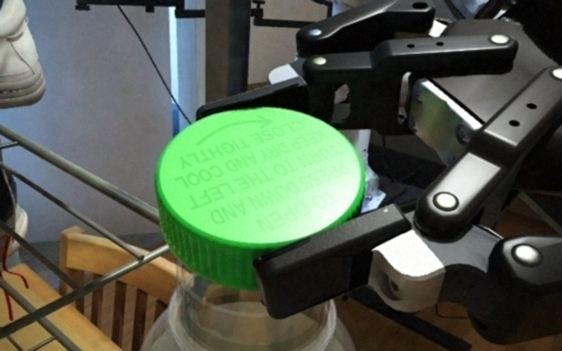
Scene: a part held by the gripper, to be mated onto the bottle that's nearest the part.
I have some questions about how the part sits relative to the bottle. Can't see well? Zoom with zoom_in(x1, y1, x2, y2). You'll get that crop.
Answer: zoom_in(120, 1, 470, 351)
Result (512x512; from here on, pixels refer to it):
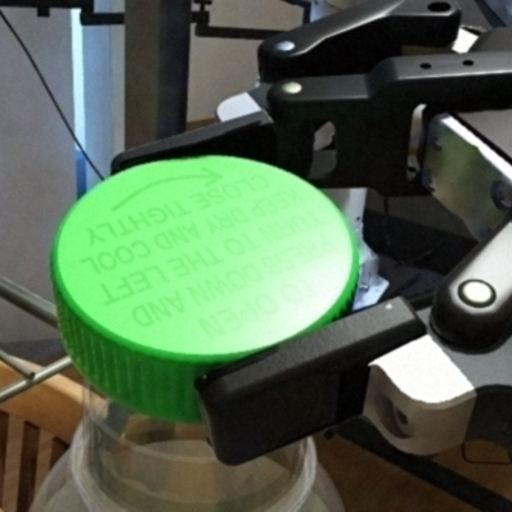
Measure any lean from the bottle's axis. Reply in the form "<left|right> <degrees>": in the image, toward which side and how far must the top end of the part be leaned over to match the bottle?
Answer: right 2
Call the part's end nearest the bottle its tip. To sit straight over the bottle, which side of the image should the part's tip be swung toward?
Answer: Left
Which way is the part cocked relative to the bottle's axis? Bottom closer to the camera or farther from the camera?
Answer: farther
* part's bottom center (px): (206, 299)
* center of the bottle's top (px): (199, 382)
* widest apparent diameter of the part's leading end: 291 px
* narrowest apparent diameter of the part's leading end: 217 px
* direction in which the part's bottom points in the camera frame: [-0.04, 0.73, 0.69]
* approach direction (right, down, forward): [-0.07, 0.92, 0.39]
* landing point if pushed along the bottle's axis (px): (201, 381)
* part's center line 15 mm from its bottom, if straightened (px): (210, 231)
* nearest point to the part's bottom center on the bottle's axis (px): (204, 299)
